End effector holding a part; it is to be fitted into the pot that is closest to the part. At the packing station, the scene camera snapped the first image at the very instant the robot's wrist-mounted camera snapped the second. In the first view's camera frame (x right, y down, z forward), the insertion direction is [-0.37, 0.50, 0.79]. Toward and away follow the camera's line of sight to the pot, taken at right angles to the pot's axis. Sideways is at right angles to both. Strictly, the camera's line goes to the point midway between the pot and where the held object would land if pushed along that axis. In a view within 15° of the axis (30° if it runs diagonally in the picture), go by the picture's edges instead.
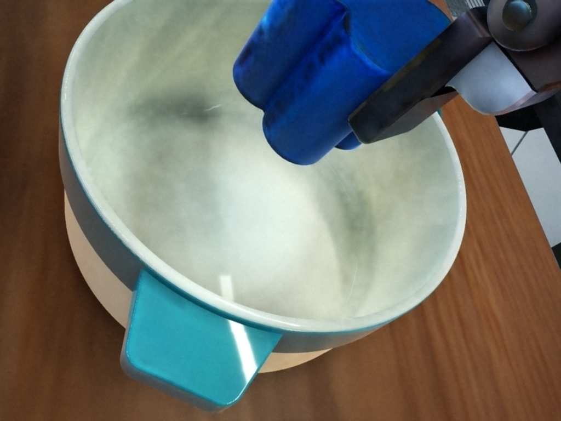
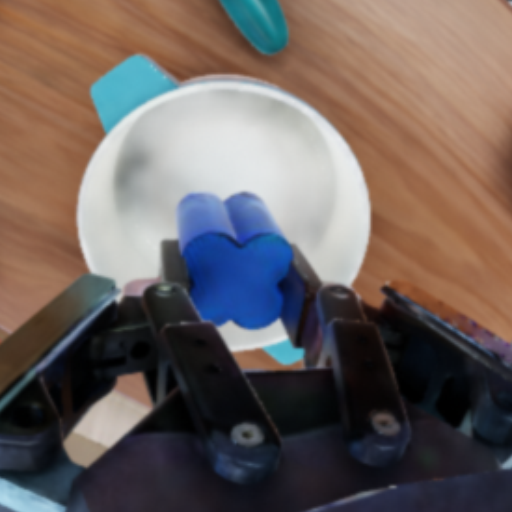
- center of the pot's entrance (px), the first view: (290, 121)

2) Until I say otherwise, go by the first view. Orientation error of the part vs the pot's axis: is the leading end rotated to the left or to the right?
left

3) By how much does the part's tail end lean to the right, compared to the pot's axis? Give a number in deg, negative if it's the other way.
8
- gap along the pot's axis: 6 mm
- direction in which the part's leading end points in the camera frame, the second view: [0.03, -0.43, 0.90]
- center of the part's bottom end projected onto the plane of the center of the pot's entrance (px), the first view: (293, 115)
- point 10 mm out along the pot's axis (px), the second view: (223, 244)
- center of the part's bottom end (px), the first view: (301, 102)

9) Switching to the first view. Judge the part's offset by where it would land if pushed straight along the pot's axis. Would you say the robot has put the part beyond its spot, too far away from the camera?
Yes

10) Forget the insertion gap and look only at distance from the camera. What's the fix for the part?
Move it toward the camera.
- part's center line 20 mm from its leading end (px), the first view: (340, 58)
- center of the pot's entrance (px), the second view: (223, 234)
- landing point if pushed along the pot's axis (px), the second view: (220, 228)
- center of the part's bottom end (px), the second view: (220, 234)
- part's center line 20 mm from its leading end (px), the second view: (227, 256)

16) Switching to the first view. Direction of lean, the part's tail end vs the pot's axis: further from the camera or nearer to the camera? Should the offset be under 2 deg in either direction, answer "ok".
nearer

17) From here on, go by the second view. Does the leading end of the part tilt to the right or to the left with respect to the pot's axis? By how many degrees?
8 deg left

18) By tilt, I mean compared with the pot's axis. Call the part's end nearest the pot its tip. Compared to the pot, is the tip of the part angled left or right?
Left.
